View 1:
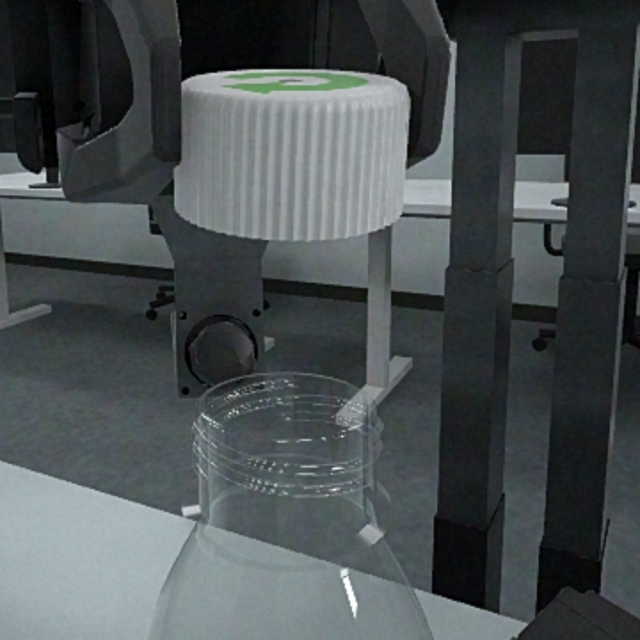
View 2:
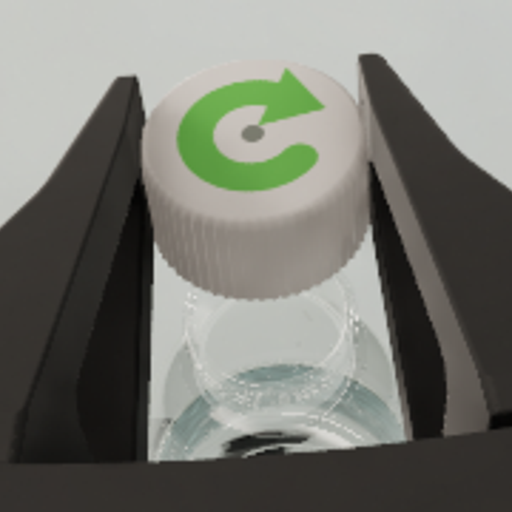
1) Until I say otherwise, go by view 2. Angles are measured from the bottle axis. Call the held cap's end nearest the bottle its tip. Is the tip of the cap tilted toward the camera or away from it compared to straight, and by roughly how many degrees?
Toward the camera, 10°
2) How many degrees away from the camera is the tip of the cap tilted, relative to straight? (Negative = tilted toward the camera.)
-10°
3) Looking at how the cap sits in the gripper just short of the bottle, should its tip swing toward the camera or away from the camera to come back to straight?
Its tip should swing 10° away from the camera.
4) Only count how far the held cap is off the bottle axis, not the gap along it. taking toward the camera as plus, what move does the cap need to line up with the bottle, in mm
+2.7 mm
